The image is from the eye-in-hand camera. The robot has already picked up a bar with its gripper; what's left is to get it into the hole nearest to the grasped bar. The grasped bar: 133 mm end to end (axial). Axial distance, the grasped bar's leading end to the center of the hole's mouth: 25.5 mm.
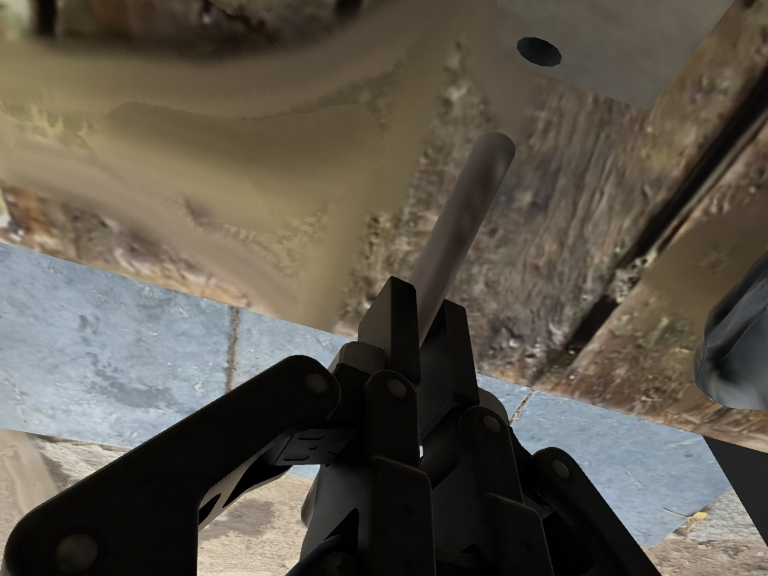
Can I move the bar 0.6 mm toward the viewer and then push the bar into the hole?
No. That move goes the wrong way. Swing the bar's back end 6° toward the viewer, pivoting on its leading end. Shift the bar 0.6 mm away from the viewer. Then guide it straight in.
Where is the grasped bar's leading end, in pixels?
[501, 133]
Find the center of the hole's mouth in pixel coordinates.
[538, 52]
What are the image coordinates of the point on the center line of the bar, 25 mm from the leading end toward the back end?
[463, 214]
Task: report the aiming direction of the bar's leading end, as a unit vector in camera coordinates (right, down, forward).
[0.42, -0.90, -0.13]
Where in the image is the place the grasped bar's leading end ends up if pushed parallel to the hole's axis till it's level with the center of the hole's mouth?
[539, 51]
